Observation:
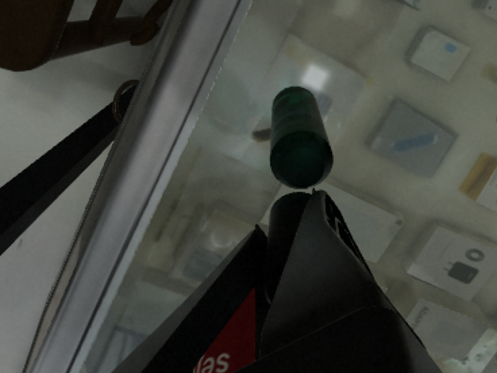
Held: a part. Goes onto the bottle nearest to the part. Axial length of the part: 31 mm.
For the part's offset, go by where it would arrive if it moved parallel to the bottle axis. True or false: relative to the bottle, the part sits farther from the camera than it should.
True
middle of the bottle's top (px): (302, 168)
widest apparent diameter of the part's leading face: 58 px
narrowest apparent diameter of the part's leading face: 49 px
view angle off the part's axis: 37.7 deg
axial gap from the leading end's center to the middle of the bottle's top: 28.1 mm
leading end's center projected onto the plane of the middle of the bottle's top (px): (294, 176)
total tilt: 3.1 deg
